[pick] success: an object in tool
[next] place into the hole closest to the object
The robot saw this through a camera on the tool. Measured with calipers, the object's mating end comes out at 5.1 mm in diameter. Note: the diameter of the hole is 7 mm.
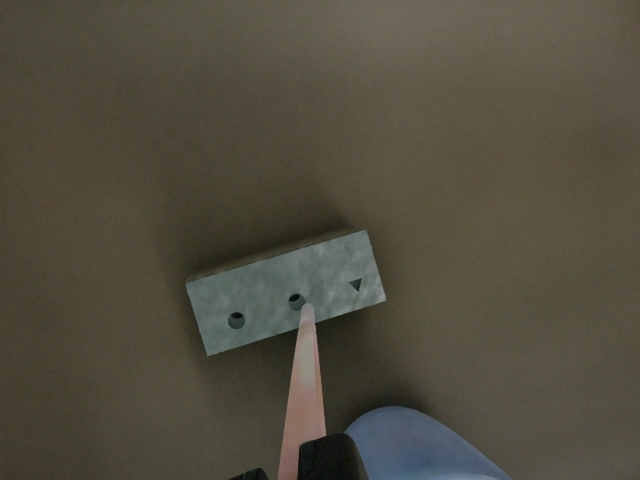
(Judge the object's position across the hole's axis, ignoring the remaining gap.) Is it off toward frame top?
No
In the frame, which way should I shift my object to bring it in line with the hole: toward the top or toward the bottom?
top
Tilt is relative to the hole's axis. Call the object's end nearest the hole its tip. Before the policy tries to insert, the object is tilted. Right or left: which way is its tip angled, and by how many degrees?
Right, 5 degrees
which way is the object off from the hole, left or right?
right
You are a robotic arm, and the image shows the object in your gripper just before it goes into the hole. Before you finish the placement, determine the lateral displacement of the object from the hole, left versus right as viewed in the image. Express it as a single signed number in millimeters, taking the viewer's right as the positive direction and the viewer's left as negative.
+3.8 mm
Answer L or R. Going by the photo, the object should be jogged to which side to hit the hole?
L
